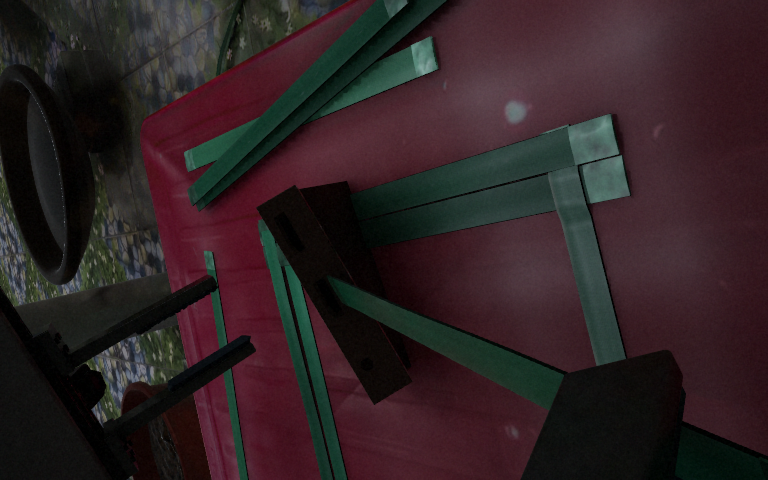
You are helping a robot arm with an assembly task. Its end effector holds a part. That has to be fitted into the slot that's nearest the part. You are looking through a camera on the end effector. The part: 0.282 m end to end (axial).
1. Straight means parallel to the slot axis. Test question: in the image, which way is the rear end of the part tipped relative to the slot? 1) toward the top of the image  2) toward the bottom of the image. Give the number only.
2

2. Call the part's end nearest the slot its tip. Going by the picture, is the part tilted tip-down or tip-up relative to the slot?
tip-up

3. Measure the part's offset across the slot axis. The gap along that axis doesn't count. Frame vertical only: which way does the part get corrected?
Toward the bottom

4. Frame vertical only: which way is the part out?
Toward the top

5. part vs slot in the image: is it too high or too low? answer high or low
high

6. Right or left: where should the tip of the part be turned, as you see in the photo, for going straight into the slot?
right

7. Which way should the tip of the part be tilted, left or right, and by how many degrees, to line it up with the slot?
Right, 14 degrees

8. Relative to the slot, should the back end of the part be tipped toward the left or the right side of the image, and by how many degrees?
Toward the left side, 14 degrees

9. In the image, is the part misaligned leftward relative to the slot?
No
